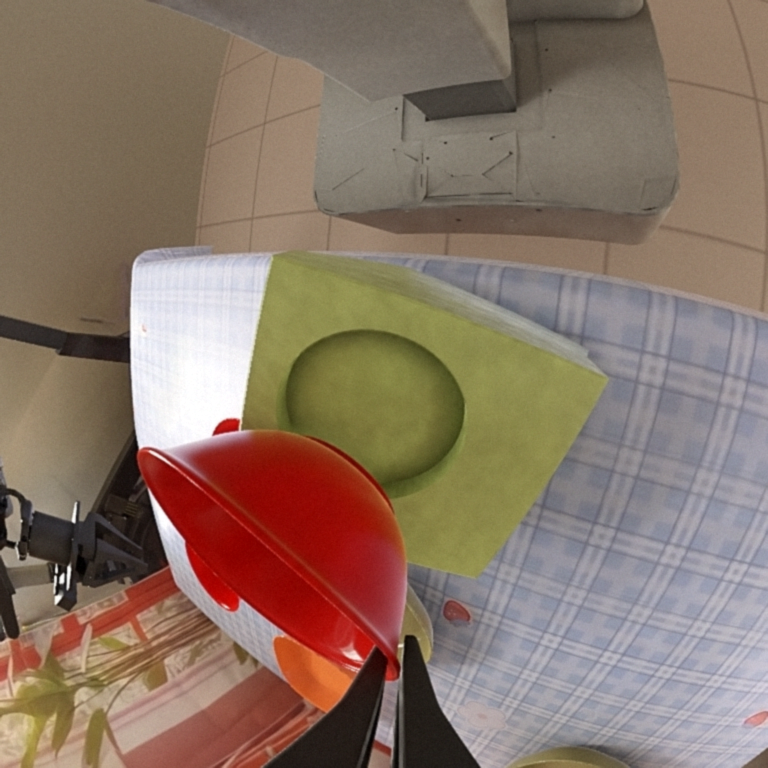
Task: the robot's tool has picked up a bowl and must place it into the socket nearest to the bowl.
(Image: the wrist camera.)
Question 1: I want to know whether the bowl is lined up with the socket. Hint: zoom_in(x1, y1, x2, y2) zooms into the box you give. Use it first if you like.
zoom_in(210, 210, 630, 630)
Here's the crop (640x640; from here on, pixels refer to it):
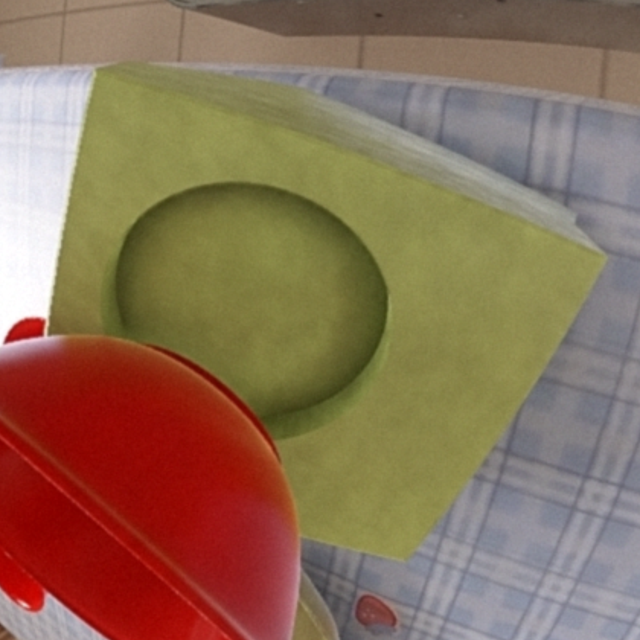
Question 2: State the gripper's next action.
Swing the bowl's back end 20 deg to the right and 18 deg toward the viewer, pivoting on its leading end. Shift the bowl 4.7 mm to the right and 20.7 mm toward the viewer. Then slide it straight in.
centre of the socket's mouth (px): (241, 327)
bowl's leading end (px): (188, 429)
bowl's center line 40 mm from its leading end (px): (85, 545)
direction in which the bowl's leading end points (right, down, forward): [0.51, -0.50, 0.70]
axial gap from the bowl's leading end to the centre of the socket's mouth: 21.8 mm
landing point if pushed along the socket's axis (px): (205, 381)
